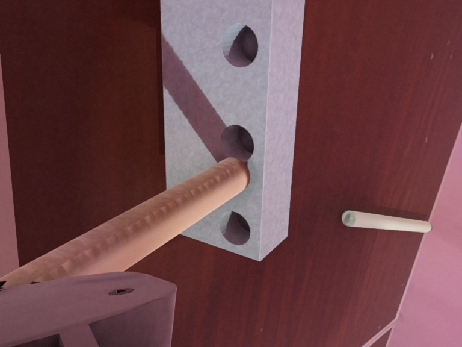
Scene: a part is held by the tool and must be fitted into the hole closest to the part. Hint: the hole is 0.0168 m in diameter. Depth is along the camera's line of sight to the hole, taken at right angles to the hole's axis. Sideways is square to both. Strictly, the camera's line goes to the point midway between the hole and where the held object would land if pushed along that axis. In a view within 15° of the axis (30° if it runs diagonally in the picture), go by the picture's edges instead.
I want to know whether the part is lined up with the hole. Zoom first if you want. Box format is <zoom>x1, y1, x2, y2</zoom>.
<zoom>160, 80, 330, 250</zoom>
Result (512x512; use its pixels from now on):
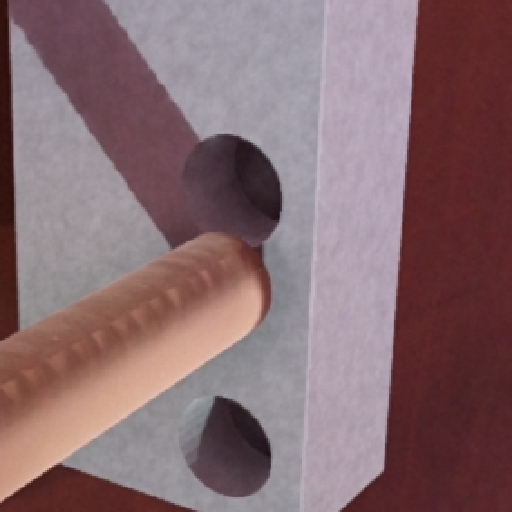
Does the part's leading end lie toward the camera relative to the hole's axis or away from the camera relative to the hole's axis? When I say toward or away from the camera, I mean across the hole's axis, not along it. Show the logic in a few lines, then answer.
Leading end at (224, 284), hole at (231, 192)
Gap along the axis ≈ 4.7 mm
Pushed straight in, it lands at (241, 274)
Its miss has a component of 28.7 px away from the camera
Scale that way ≈ 5.65 px/mm
Offset = 28.7 / 5.65 = 5.1 mm
Answer: Away
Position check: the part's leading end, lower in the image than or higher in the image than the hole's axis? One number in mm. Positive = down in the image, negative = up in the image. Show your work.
Leading end at (224, 284), hole at (231, 192)
Gap along the axis ≈ 4.7 mm
Pushed straight in, it lands at (241, 274)
Its miss has a component of 77.5 px down in the image
Scale that way ≈ 6.98 px/mm
Offset = 77.5 / 6.98 = 11.1 mm
Answer: +11.1
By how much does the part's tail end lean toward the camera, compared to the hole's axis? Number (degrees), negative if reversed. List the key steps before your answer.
If it were straight, the part would be seen about 37° from end-on
It's seen about 35° from end-on
Its tail end leans 37 - 35 = 2° toward the camera, so its leading end points away from the camera
Answer: +2
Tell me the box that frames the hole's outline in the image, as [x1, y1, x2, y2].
[181, 134, 282, 249]
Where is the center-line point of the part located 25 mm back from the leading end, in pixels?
(126, 342)
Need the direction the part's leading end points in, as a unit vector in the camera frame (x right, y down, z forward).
[0.50, -0.30, 0.81]
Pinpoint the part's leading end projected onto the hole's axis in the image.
(213, 200)
